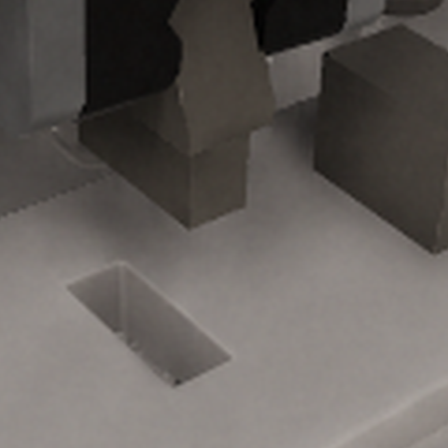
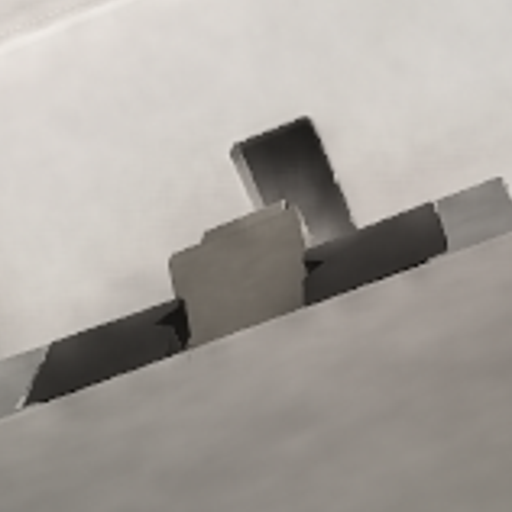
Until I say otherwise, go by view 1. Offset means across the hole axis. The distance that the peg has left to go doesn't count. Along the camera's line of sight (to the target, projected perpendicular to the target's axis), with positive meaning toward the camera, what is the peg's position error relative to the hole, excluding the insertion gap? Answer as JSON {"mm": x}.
{"mm": -3}
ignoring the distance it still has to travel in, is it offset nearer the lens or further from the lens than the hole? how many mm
further from the lens, 3 mm
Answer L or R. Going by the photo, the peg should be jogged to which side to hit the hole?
L
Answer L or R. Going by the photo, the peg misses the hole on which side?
R
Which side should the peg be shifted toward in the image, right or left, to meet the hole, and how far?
Left, 1 mm
